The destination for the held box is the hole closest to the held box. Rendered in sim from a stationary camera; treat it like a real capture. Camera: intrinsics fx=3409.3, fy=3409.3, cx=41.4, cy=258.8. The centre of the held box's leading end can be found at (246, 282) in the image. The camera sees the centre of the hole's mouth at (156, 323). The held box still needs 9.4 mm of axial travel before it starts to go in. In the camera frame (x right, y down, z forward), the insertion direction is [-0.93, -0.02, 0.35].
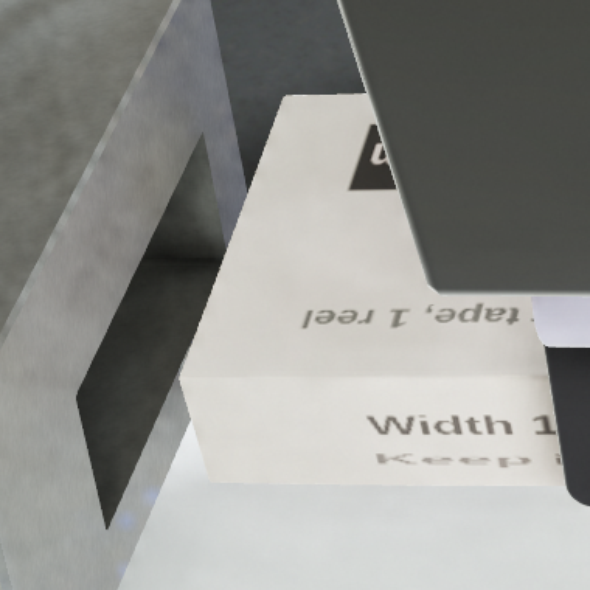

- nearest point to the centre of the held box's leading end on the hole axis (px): (235, 325)
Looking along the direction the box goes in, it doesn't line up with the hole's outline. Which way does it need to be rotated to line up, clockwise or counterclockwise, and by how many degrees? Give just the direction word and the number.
clockwise 6
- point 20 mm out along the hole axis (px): (326, 327)
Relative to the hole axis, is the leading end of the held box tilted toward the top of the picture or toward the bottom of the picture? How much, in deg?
1° down
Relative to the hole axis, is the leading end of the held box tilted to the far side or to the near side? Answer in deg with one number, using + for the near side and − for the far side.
-1
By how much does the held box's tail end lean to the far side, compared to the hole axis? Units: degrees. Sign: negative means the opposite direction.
-1
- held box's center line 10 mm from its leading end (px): (330, 282)
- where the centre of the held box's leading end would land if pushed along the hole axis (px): (167, 281)
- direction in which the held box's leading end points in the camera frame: [-0.93, 0.00, 0.37]
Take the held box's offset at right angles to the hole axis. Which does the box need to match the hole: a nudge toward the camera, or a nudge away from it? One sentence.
It needs a nudge toward the camera.
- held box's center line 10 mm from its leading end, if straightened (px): (331, 284)
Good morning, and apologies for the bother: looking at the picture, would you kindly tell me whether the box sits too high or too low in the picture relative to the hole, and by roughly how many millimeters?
Too high, by 4.8 mm
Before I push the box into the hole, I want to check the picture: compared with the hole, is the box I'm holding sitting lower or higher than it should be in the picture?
higher
